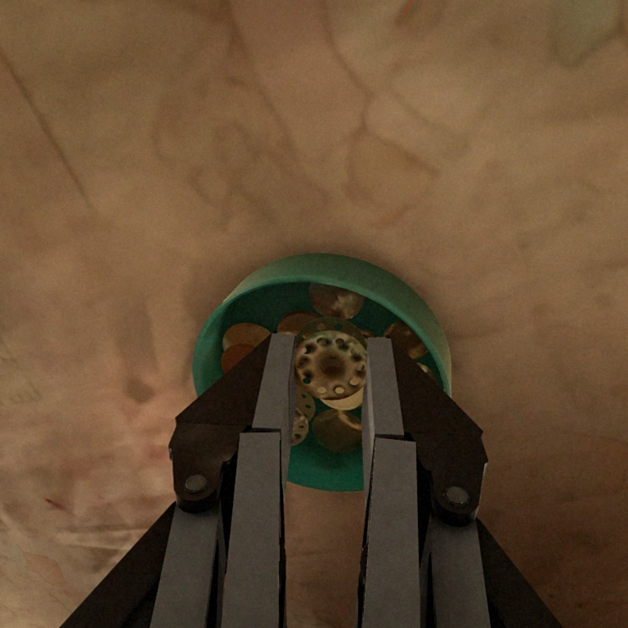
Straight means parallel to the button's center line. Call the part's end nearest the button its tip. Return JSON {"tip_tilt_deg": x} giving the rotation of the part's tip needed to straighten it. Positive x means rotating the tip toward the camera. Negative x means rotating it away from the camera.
{"tip_tilt_deg": 12}

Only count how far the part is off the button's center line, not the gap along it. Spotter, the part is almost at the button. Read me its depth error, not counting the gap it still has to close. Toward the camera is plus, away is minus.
-2.6 mm

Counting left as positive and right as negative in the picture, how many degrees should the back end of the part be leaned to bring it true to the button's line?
8°

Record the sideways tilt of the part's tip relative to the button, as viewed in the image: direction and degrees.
Left, 8°

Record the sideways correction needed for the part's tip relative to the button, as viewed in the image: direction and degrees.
Right, 8°

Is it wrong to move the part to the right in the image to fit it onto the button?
Yes

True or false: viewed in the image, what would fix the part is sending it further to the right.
False
